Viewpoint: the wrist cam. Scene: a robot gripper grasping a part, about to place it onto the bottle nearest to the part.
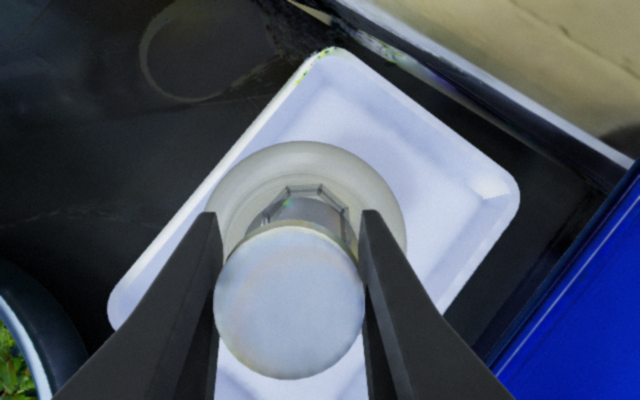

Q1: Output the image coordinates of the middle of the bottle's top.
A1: (306, 227)
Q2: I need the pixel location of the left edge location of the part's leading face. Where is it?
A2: (219, 291)
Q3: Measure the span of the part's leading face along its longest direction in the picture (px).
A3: 145 px
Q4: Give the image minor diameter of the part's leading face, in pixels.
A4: 143 px
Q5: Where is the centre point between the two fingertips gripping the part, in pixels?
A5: (290, 228)
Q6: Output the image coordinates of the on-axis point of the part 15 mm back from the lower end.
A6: (289, 302)
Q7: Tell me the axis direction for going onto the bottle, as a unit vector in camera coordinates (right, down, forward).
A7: [-0.04, 0.13, 0.99]
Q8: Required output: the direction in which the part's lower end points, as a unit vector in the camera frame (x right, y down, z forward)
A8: [-0.02, 0.03, 1.00]
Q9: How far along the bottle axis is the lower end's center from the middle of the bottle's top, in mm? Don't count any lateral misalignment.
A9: Unclear from nearly end-on: about 16 to 32 mm. A side view would help.
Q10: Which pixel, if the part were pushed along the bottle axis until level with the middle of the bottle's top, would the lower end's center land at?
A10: (292, 288)
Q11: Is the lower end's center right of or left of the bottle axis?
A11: left
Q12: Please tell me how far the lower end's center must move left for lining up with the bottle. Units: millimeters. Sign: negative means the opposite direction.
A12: -3.7
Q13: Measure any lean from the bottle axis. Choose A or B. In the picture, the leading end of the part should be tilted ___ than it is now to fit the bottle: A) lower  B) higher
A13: A
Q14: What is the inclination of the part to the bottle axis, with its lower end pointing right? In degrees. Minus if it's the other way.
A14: 1
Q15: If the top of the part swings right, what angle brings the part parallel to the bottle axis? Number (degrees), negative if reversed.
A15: 1
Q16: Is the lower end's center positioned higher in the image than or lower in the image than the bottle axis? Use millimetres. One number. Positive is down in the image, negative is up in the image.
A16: 16.4
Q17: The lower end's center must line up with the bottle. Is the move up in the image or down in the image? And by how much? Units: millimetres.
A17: up, 16.4 mm
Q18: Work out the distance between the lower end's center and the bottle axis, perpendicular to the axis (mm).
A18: 16.9 mm
